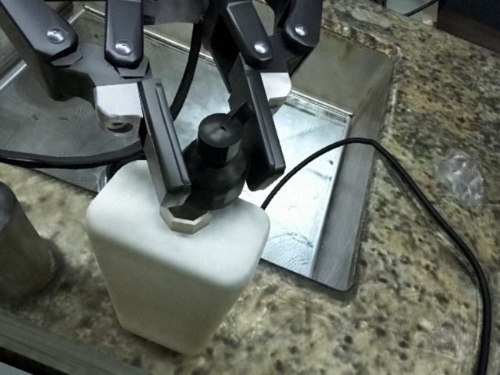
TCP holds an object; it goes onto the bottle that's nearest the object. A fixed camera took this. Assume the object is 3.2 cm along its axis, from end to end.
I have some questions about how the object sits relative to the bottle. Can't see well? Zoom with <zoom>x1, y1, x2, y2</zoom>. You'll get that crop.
<zoom>150, 100, 300, 250</zoom>
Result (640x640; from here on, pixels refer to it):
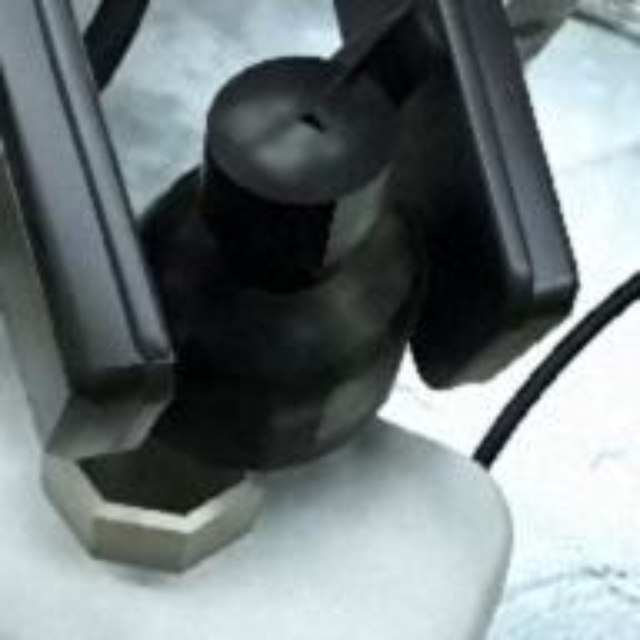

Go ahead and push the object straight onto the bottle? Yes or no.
No. Shift the object 6.9 mm left and 8.1 mm toward the camera. Then slide it straight on.

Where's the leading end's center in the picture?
[261, 351]

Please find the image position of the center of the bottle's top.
[163, 426]

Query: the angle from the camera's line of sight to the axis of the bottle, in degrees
28.8 degrees

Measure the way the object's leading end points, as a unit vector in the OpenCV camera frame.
[-0.19, 0.50, 0.84]

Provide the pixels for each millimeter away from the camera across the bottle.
10.5

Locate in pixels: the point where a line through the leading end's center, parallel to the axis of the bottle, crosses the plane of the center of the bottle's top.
[259, 359]
